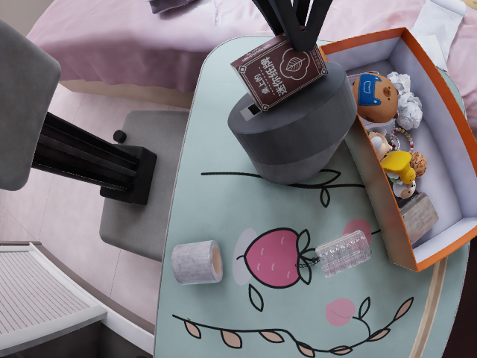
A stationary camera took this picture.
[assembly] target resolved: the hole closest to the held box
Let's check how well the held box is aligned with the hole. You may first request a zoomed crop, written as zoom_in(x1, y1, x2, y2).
zoom_in(190, 30, 360, 200)
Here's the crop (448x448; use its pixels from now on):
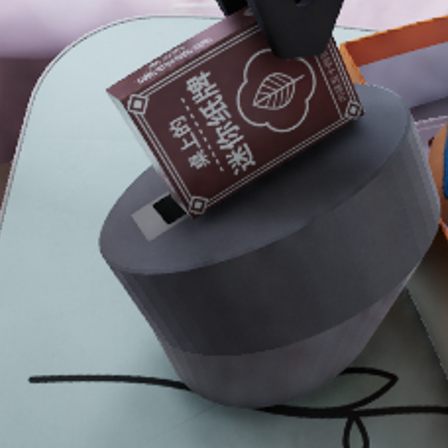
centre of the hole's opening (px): (245, 162)
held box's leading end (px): (268, 155)
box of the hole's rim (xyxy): [151, 109, 343, 225]
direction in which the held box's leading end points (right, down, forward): [0.50, 0.62, 0.61]
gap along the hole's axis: 3 mm
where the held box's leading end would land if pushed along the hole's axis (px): (272, 163)
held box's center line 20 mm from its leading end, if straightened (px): (238, 98)
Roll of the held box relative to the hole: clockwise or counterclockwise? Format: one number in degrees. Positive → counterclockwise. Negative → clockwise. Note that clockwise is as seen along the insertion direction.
+1
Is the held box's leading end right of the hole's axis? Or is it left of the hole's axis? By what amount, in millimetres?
7 mm right
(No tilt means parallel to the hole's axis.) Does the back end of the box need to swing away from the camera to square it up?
Yes
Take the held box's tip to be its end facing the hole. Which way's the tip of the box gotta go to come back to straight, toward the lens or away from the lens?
Toward
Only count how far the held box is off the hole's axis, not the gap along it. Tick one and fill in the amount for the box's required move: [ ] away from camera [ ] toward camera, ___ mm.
Away from camera, 11 mm
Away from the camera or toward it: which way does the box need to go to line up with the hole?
away
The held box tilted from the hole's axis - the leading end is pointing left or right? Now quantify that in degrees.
1 degree left
